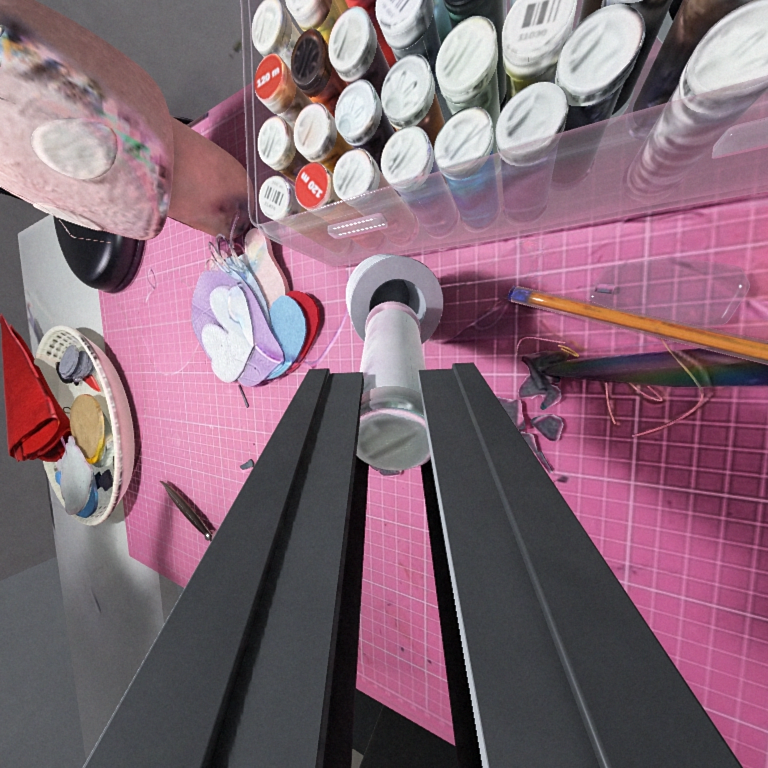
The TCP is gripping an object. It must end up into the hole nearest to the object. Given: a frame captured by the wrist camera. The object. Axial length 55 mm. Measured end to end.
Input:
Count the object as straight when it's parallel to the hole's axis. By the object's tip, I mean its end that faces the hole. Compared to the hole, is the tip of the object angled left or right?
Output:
Right.

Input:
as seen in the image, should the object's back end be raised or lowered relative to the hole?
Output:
it should be raised.

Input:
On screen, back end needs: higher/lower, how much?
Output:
Higher, 8°

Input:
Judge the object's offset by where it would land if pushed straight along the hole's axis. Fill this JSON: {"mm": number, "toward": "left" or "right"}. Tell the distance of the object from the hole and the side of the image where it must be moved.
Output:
{"mm": 2.8, "toward": "right"}

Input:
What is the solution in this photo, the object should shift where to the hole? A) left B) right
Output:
B

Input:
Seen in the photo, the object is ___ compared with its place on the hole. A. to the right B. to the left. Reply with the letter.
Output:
B

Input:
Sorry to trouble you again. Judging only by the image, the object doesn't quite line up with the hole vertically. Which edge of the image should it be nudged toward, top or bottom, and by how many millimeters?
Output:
Top, 5.4 mm
